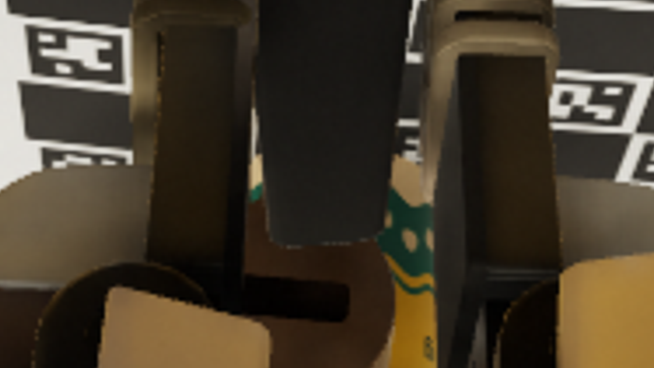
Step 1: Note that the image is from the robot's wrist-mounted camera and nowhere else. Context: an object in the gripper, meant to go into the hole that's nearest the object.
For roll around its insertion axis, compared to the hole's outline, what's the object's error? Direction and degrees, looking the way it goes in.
Counterclockwise 12°
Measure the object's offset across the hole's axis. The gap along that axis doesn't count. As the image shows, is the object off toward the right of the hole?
Yes
